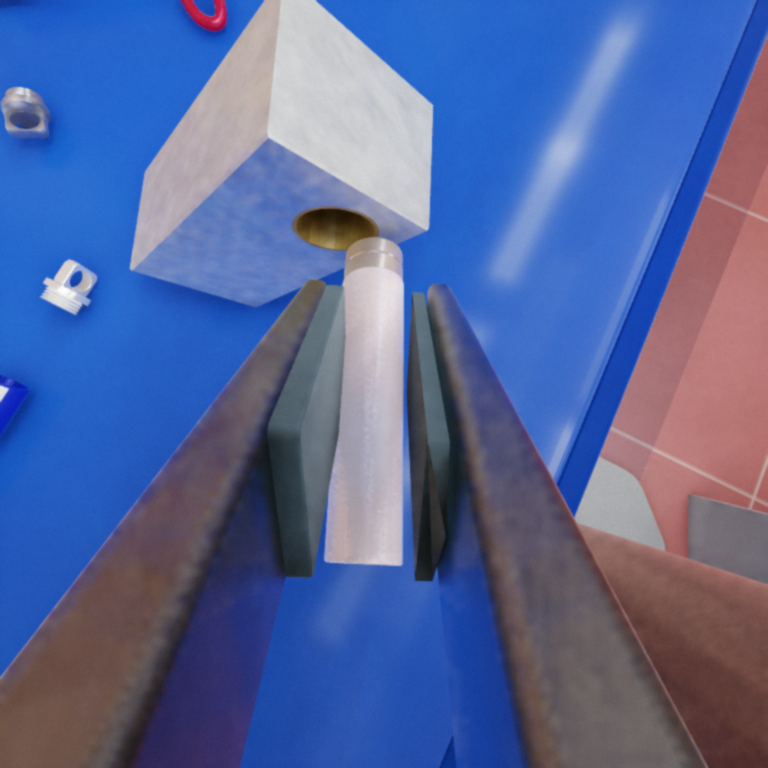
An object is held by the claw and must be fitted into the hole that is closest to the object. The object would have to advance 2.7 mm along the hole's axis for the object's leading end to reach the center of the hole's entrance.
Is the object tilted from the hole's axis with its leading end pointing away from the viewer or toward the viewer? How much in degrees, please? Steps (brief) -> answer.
If it were straight, the object would be seen about 63° from end-on
It's seen about 51° from end-on
Its back end leans 63 - 51 = 12° toward the viewer, so its leading end points away from the viewer
Final answer: away, 12°
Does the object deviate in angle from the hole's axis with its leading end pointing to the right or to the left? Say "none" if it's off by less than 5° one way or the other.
none
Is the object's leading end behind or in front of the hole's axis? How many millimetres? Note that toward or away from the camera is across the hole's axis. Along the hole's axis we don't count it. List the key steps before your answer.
Leading end at (374, 251), hole at (335, 230)
Gap along the axis ≈ 2.7 mm
Pushed straight in, it lands at (375, 239)
Its miss has a component of 5.3 px away from the viewer
Scale that way ≈ 2.37 px/mm
Offset = 5.3 / 2.37 = 2.2 mm
Final answer: behind, 2.2 mm
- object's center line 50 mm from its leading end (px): (358, 490)
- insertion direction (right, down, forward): [0.05, -0.98, 0.17]
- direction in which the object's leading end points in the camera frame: [0.04, -0.92, 0.39]
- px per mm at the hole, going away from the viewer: 2.5
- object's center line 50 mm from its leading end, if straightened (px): (361, 493)
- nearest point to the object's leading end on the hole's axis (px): (334, 242)
